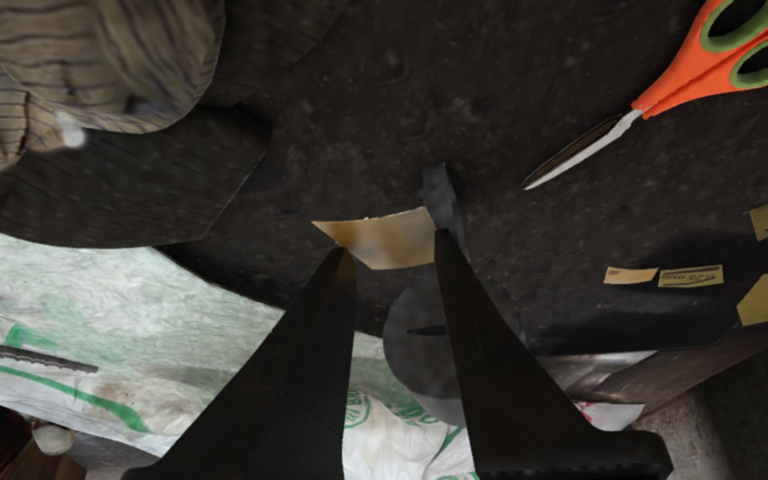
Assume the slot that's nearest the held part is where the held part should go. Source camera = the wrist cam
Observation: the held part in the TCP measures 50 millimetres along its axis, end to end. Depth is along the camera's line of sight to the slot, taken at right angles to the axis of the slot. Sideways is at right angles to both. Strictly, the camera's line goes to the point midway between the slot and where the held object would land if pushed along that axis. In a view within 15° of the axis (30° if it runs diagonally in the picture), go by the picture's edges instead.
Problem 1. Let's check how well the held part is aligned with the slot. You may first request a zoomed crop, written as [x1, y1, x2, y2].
[330, 90, 620, 380]
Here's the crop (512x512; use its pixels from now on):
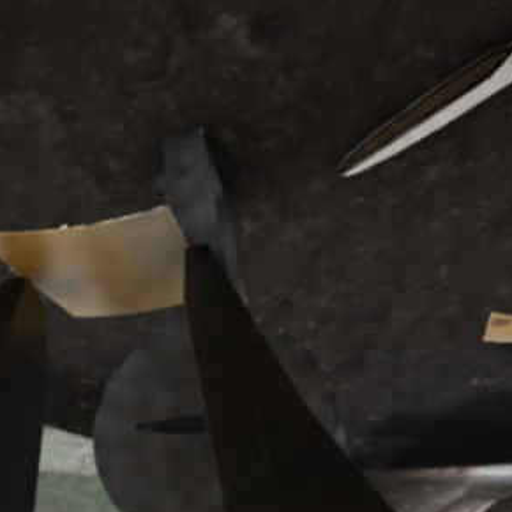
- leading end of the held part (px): [143, 308]
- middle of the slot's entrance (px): [209, 422]
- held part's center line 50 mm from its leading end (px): [47, 221]
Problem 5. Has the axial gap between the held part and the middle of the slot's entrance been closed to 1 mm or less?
no
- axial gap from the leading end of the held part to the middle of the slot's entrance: 21 mm
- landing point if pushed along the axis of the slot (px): [171, 360]
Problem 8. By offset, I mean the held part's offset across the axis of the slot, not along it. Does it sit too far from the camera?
Yes.
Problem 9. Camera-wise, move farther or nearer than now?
Nearer
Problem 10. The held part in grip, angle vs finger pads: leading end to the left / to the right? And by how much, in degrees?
right, 3°
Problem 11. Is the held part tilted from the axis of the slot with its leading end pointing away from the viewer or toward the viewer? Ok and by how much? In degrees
away, 16°
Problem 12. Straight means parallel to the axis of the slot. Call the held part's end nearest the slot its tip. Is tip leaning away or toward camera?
away
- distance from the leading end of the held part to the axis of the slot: 17 mm
